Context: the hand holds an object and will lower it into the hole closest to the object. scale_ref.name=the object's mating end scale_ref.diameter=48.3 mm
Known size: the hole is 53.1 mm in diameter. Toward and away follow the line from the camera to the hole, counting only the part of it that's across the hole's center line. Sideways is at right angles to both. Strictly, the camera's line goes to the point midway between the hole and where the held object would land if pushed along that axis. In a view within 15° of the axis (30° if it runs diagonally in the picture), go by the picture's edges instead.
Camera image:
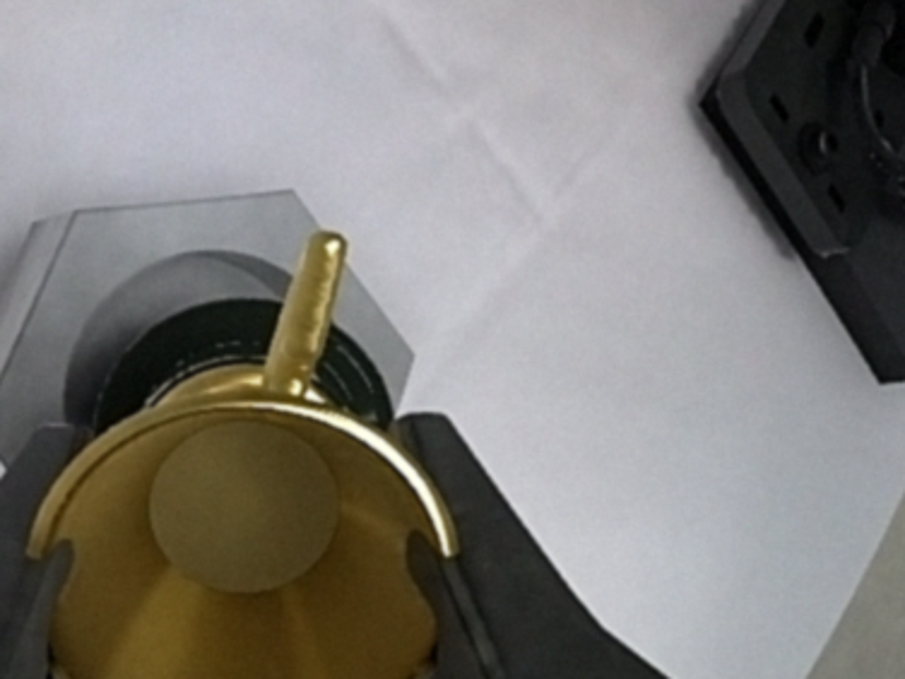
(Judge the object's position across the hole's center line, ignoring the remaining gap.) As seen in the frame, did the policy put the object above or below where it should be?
Below
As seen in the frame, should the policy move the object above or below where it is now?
Above
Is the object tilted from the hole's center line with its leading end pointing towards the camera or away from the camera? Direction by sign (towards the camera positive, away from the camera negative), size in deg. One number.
-24
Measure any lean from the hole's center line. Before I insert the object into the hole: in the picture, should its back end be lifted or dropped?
Lifted
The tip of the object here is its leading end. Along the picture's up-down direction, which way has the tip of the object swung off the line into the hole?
Upward
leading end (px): [244, 439]
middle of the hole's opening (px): [215, 398]
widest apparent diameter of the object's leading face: 303 px
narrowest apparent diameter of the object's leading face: 279 px
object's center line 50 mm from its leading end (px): [244, 491]
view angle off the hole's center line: 23°
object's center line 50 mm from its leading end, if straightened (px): [421, 474]
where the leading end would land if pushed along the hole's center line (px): [216, 432]
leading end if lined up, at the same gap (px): [244, 403]
